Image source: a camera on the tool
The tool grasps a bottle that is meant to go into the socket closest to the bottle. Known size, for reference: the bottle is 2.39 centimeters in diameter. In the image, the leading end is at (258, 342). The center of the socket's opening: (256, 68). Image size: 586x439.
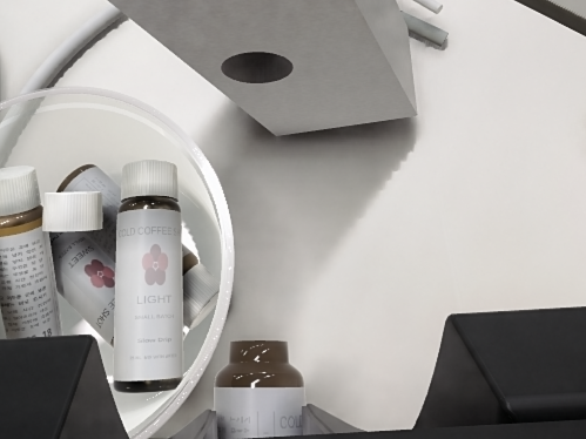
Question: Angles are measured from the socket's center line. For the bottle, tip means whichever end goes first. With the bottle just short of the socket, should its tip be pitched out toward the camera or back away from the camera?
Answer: Out toward the camera

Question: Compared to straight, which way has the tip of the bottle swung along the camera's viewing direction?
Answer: Away from the camera

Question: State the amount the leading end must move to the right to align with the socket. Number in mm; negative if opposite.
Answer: -0.3

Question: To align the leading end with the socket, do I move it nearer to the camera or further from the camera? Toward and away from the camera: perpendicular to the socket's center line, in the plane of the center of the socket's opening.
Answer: Further

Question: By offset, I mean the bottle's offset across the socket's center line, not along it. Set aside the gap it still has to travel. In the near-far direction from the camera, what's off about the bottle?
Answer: It's too near the camera.
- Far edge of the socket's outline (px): (257, 83)
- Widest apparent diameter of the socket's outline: 72 px
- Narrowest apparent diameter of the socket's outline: 32 px
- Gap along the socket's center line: 87.0 mm
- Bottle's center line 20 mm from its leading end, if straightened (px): (258, 425)
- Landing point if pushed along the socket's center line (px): (257, 55)
